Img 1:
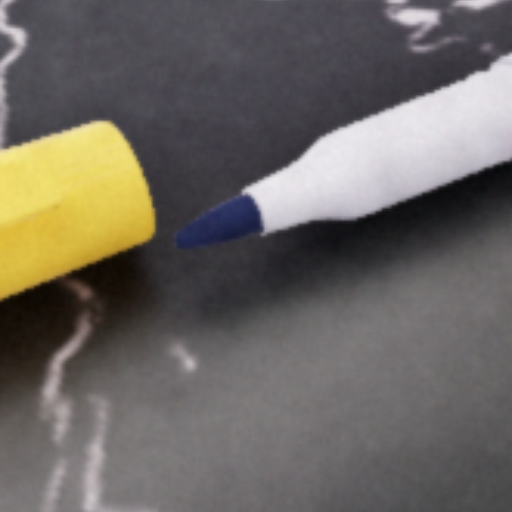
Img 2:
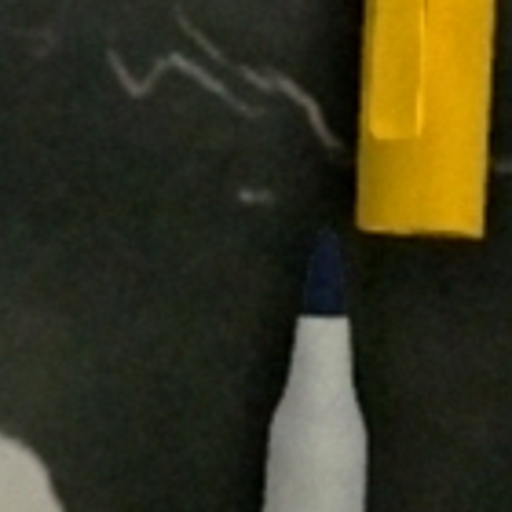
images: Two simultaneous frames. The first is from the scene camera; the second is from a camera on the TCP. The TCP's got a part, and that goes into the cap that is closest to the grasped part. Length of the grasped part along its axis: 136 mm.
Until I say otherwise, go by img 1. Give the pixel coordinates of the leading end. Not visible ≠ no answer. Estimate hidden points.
(174, 243)
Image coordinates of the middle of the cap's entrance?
(125, 180)
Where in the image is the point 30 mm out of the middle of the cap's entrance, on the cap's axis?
(411, 79)
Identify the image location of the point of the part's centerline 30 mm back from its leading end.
(458, 130)
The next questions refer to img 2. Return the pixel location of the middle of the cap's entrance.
(418, 231)
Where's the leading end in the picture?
(328, 229)
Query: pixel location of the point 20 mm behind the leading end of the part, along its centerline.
(316, 471)
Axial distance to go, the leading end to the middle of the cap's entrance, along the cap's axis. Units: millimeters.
0 mm
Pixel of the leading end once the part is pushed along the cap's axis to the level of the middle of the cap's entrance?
(328, 224)
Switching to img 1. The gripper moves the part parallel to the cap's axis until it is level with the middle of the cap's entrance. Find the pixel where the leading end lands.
(169, 245)
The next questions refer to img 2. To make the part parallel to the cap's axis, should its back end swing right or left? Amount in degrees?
left, 1°
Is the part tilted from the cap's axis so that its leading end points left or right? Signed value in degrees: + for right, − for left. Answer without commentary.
-1
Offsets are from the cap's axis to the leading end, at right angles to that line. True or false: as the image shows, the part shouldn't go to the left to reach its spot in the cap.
True
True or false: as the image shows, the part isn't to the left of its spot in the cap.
False
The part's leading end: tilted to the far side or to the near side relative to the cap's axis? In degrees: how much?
0°
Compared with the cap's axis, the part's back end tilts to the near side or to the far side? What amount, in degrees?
0°
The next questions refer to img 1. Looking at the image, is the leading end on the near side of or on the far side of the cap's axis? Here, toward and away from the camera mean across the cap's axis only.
near side
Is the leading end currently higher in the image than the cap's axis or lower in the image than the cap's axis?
lower
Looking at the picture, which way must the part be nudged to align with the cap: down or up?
Up
